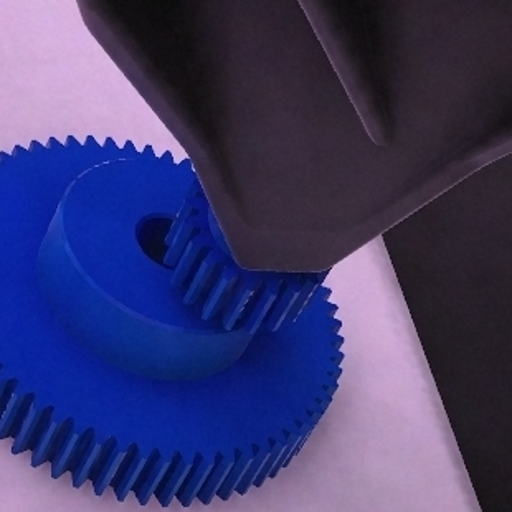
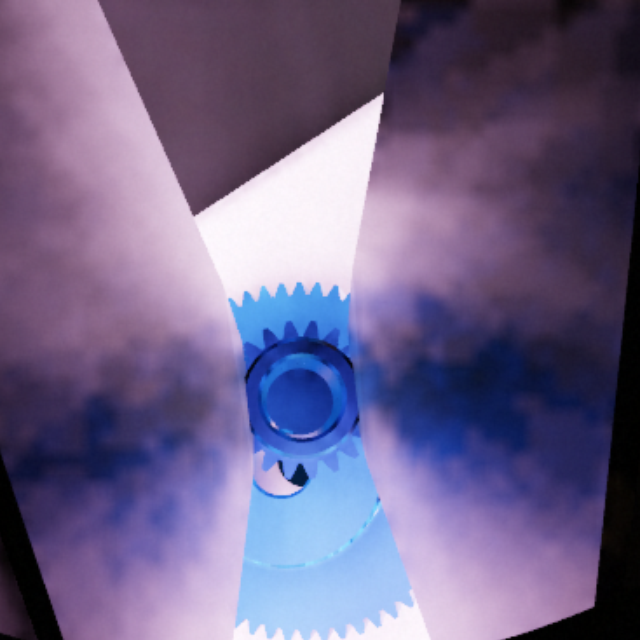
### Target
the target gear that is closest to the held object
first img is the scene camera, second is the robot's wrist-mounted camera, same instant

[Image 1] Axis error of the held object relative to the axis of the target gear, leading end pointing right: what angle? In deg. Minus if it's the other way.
0
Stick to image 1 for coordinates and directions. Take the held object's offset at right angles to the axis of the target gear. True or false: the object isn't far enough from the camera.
True
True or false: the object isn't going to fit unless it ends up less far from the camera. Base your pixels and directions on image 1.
False
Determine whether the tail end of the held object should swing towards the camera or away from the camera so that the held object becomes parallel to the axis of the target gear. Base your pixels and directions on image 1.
Away
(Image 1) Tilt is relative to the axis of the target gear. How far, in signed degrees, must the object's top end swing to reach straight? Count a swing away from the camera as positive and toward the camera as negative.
+12°
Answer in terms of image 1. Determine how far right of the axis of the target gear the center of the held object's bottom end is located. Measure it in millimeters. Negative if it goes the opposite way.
9.9
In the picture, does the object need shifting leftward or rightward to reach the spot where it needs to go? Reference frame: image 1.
It needs shifting leftward.
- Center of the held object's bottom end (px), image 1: (240, 265)
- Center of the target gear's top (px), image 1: (172, 241)
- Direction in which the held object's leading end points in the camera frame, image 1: [-0.32, 0.52, 0.80]
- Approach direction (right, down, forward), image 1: [-0.38, 0.65, 0.65]
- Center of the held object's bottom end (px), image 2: (299, 401)
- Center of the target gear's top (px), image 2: (280, 463)
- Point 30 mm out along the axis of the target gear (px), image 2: (227, 473)
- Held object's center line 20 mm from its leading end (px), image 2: (301, 398)
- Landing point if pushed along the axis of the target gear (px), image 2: (305, 403)
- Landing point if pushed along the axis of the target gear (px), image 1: (226, 289)
